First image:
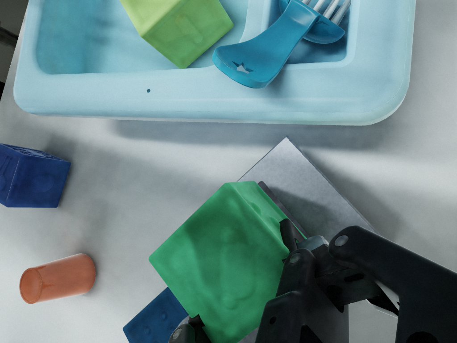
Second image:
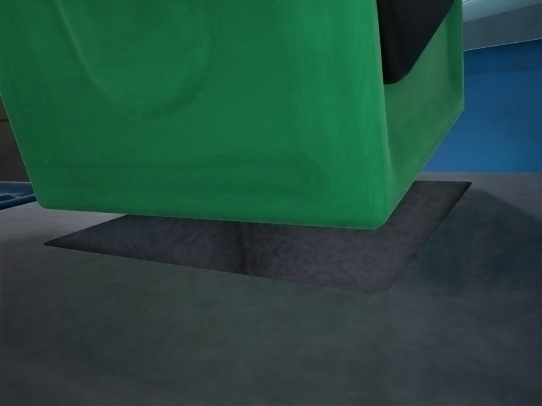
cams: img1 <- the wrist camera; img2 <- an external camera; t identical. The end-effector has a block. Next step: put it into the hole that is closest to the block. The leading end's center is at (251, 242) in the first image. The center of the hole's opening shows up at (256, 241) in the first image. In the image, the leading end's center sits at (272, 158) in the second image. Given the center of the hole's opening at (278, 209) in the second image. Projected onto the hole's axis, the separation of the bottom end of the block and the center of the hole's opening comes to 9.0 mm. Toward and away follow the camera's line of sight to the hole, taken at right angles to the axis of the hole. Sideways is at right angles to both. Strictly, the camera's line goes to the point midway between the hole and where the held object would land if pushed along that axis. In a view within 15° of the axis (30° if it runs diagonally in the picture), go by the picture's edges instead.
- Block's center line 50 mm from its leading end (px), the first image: (225, 268)
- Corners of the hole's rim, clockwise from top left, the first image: (202, 233), (261, 179), (321, 250), (251, 304)
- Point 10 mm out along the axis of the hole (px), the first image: (251, 242)
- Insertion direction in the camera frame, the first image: [0.39, 0.11, 0.91]
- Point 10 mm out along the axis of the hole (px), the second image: (273, 152)
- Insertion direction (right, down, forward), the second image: [0.09, 0.97, 0.22]
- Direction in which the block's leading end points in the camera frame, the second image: [0.16, 0.93, 0.34]
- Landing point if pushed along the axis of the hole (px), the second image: (276, 209)
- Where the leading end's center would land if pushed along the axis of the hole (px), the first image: (255, 241)

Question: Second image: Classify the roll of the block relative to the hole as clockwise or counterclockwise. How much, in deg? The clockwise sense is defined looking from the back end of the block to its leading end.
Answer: Counterclockwise, 1 degree

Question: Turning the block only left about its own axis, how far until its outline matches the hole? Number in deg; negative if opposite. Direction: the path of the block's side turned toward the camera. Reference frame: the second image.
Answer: 1

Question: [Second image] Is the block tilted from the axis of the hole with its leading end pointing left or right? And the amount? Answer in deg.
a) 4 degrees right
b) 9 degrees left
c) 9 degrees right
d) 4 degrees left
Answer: a

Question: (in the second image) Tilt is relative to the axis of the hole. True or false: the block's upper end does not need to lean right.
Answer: false

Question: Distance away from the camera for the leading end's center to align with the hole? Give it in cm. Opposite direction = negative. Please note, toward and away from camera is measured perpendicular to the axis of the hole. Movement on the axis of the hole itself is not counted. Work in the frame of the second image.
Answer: -0.06

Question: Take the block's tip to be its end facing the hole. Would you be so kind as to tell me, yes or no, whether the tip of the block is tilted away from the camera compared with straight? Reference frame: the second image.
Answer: Yes

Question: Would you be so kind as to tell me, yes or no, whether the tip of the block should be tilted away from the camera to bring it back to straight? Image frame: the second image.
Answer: No
